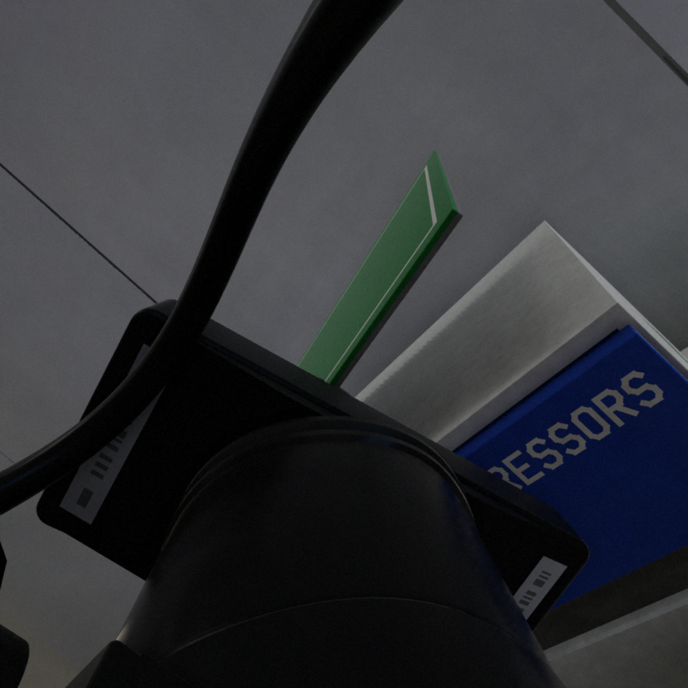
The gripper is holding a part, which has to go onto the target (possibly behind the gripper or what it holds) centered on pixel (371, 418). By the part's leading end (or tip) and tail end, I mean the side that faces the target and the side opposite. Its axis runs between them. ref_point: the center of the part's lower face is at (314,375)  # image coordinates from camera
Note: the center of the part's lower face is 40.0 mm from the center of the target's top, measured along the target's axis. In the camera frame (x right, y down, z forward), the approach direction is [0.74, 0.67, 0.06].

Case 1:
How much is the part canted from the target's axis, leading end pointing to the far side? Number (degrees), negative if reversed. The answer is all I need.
4
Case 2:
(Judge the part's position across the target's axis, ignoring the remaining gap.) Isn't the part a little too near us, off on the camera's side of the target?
Yes
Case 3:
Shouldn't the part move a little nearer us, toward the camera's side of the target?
No
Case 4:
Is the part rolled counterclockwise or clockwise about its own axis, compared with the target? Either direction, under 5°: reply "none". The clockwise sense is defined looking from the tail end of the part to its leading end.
none
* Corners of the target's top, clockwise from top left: (290,457), (545,219), (619,300), (174,644)
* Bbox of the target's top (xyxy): [174, 219, 619, 644]
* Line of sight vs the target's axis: 78°
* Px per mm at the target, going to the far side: 0.4
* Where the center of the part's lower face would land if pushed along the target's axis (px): (370,426)
